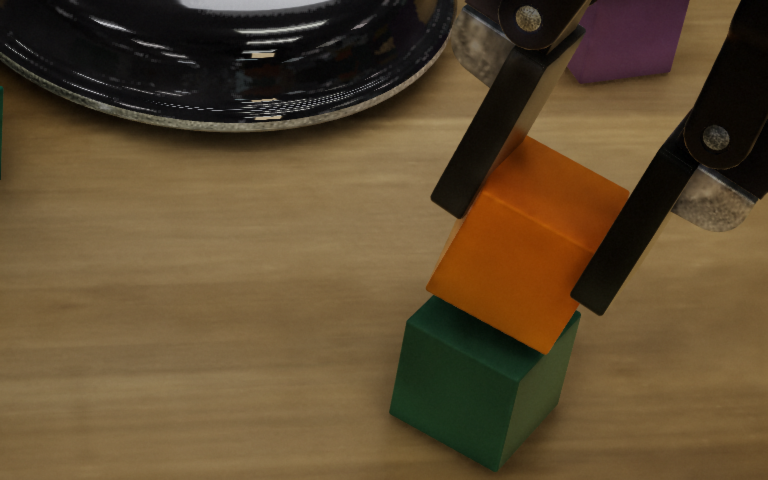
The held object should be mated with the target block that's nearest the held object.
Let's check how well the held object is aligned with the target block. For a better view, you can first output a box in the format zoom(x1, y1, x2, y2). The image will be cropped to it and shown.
zoom(350, 90, 690, 430)
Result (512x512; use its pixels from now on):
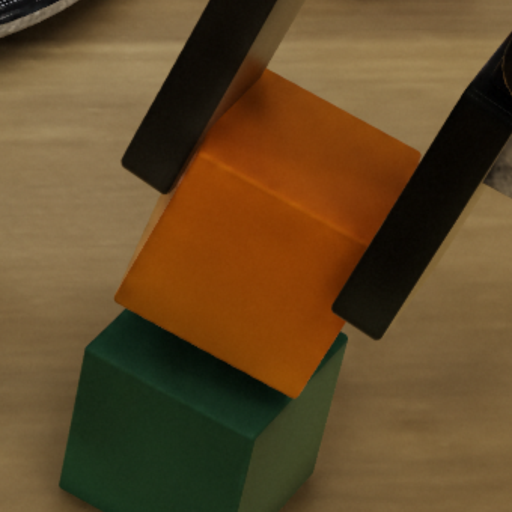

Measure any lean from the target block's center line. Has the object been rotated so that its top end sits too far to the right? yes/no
yes

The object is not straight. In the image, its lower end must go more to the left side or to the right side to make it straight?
right

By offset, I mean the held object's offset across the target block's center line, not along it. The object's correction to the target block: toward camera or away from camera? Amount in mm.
Toward camera, 2.2 mm.

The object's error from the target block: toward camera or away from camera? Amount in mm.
Away from camera, 2.2 mm.

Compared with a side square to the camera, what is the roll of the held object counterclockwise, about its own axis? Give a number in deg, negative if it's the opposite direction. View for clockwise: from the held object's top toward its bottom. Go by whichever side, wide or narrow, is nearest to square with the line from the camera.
+5

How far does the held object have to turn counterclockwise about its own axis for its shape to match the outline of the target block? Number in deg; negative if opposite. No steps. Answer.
-16

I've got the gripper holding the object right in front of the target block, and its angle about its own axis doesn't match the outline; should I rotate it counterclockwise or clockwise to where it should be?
Rotate it 16° clockwise.

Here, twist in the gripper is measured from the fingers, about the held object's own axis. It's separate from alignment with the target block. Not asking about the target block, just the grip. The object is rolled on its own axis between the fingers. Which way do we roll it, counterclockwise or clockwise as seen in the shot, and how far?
Clockwise, 11°

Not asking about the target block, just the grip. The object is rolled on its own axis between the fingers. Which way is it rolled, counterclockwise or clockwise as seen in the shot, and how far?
Counterclockwise, 11°

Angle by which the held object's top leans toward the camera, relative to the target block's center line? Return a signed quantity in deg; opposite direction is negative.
-6

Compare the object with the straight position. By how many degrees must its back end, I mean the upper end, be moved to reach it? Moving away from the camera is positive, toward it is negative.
-6°
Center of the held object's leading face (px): (224, 298)
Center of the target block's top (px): (218, 340)
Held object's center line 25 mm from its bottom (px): (312, 154)
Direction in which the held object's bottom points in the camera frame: [-0.41, 0.72, 0.56]
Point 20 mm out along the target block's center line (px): (245, 222)
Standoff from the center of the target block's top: 0.0053 m
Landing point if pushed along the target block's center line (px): (217, 328)
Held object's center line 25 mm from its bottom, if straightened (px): (258, 147)
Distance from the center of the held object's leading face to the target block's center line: 0.0022 m
